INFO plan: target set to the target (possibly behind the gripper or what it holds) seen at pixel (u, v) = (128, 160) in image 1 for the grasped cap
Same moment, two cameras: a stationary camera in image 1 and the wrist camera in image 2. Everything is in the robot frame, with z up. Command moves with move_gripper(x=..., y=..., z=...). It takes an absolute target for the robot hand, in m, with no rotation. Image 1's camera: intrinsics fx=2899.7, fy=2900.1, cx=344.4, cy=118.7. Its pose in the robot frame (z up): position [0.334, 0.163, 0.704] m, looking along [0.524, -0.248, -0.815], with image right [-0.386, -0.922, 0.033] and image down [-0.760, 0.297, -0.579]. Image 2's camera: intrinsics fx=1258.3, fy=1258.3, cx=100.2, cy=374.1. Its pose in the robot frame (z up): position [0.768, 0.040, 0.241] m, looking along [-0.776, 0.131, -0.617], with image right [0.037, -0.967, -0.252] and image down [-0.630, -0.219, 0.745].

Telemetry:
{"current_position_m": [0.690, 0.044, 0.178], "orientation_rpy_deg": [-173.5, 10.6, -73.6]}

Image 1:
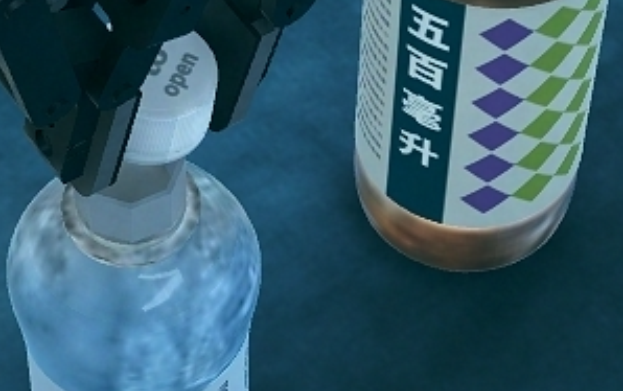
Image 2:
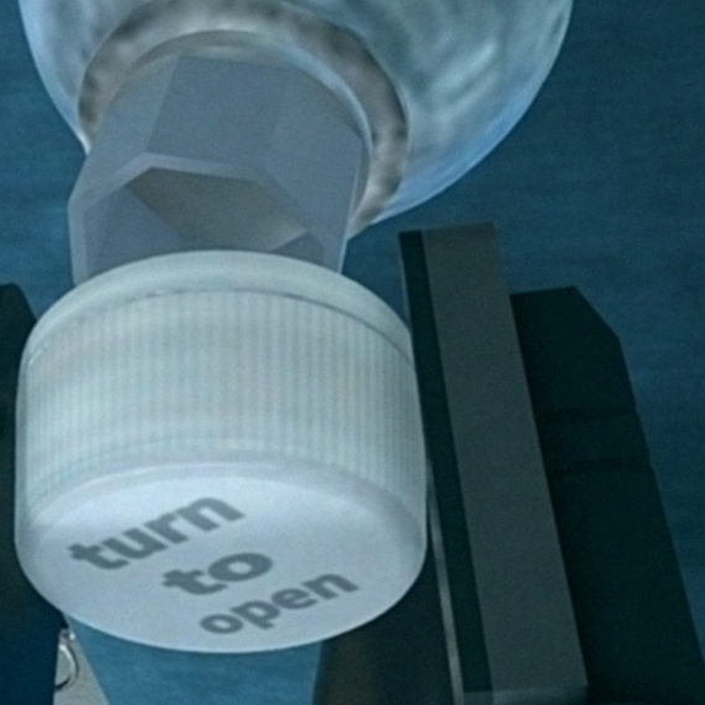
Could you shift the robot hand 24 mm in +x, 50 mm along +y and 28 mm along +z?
move_gripper(x=0.714, y=0.094, z=0.206)
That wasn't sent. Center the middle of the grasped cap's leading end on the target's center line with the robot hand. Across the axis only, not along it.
move_gripper(x=0.688, y=0.048, z=0.178)
